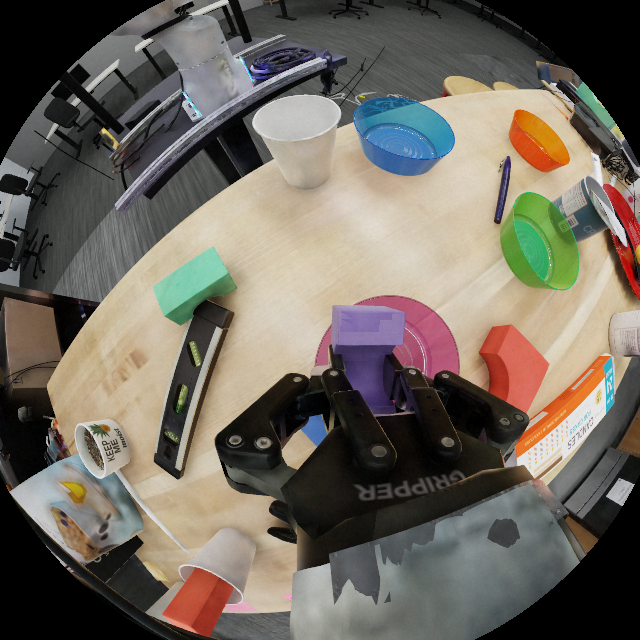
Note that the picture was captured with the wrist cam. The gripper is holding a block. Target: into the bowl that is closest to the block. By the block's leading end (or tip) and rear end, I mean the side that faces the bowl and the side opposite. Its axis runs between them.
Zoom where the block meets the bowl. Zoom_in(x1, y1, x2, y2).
zoom_in(180, 220, 510, 550)
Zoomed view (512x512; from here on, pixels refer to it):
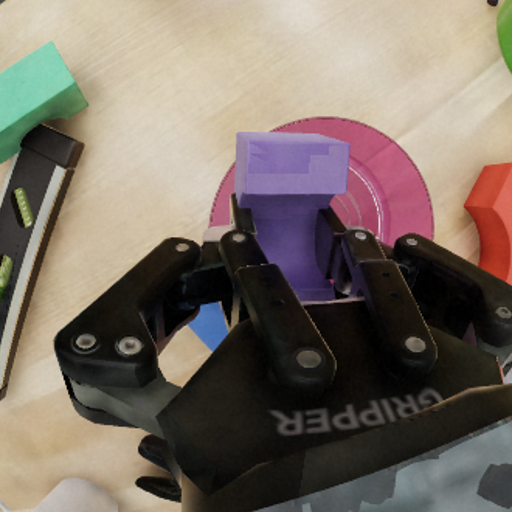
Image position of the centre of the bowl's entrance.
(327, 235)
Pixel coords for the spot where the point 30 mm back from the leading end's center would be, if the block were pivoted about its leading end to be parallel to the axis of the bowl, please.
(278, 219)
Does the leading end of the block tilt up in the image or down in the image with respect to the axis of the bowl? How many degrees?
Up, 13°
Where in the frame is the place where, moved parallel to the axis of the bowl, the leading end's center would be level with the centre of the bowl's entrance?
(272, 212)
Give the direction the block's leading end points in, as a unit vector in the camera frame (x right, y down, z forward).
[-0.05, -0.14, 0.99]
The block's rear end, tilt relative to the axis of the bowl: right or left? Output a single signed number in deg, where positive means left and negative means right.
-8
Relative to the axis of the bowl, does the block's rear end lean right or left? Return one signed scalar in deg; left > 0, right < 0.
-8
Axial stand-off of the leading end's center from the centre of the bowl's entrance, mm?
Hard to tell when looking along the axis: probably 0 to 21 mm. A side view would help.
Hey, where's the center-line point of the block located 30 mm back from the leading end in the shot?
(288, 237)
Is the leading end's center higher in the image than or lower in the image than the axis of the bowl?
Higher
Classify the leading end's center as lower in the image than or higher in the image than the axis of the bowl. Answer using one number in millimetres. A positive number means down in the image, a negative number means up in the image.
-11.6
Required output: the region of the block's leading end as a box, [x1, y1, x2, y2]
[230, 131, 318, 288]
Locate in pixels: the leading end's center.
(273, 214)
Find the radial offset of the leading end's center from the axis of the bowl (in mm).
30.3 mm
